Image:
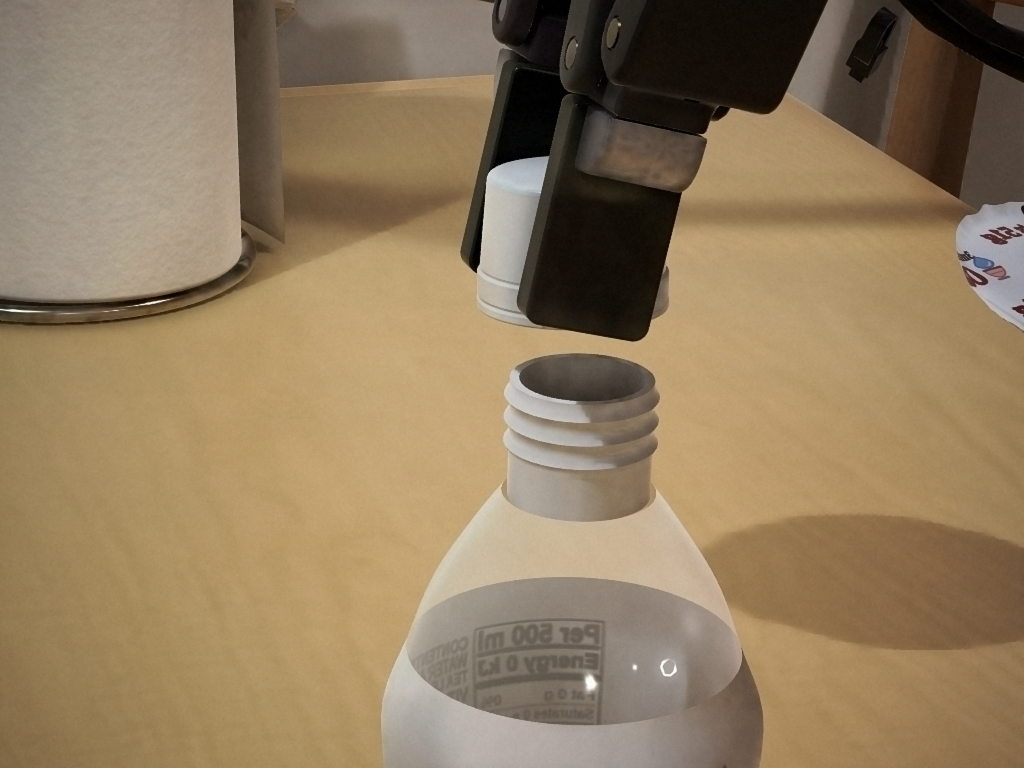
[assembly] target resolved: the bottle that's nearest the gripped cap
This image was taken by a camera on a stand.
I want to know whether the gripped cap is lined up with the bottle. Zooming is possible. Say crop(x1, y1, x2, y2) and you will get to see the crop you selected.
crop(360, 140, 690, 470)
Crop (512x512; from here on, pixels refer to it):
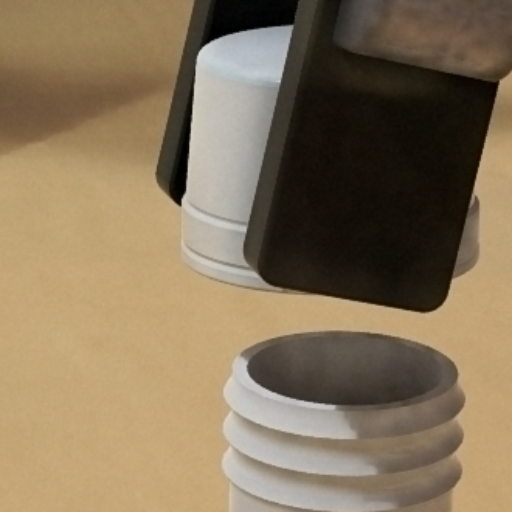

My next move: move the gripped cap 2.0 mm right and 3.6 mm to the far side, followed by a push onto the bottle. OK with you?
Not yet. That move goes the wrong way. Tilt the gripped cap's top 4.1° to the near side, pivoting on its leading end. Shift the gripped cap 2.0 mm right and 3.6 mm to the near side. Then guide it straight on.

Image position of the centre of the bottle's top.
(345, 369)

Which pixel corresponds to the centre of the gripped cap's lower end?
(330, 257)

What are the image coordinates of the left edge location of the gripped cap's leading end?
(181, 256)

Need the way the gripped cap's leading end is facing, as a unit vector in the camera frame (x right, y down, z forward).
[0.00, 0.96, 0.28]

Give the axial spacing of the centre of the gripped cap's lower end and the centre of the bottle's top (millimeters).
11.8

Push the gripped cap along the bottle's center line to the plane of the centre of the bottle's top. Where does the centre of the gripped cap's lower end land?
(326, 358)
